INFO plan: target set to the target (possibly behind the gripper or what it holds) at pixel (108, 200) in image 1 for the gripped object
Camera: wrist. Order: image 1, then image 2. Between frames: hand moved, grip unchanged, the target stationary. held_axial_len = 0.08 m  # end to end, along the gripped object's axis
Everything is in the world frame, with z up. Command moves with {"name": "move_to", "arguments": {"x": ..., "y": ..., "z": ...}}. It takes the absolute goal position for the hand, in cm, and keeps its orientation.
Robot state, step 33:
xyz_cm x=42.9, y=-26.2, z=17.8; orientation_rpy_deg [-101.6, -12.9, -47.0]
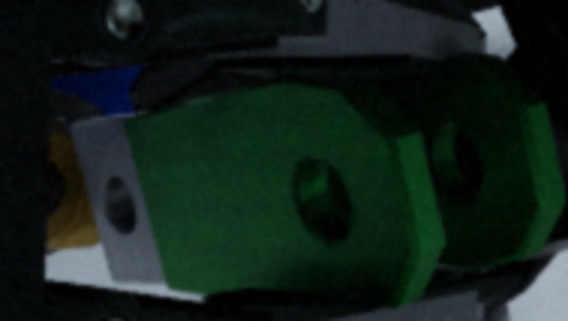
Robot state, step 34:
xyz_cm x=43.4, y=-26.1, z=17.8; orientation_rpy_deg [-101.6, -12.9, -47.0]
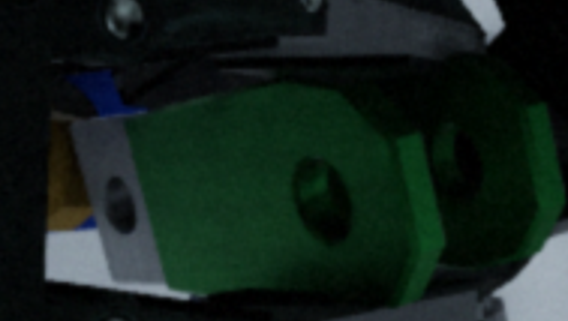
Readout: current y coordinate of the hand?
-26.1 cm
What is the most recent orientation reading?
[-101.6, -12.9, -47.0]
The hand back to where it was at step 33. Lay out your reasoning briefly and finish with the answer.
Now at x=43.4, y=-26.1, z=17.8
Move by x=-0.5, y=-0.1, z=0.0
x: 43.4 - 0.5 = 42.9
y: -26.1 - 0.1 = -26.2
z: 17.8 + 0.0 = 17.8
Final answer: {"name": "move_to", "arguments": {"x": 42.9, "y": -26.2, "z": 17.8}}
